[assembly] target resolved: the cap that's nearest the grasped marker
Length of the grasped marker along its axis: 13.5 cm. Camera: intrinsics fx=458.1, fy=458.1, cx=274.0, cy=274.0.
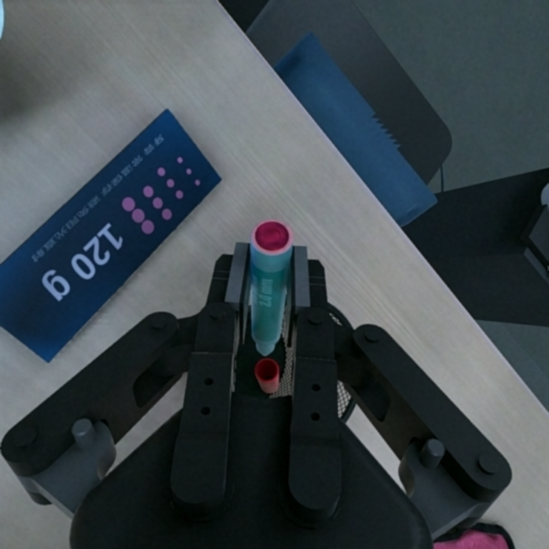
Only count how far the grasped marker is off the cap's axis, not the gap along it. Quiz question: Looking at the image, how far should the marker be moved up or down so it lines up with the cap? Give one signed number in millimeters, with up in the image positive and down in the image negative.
-2.4 mm
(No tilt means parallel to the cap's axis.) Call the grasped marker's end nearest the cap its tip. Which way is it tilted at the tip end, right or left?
left
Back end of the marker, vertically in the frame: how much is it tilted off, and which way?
2°, up
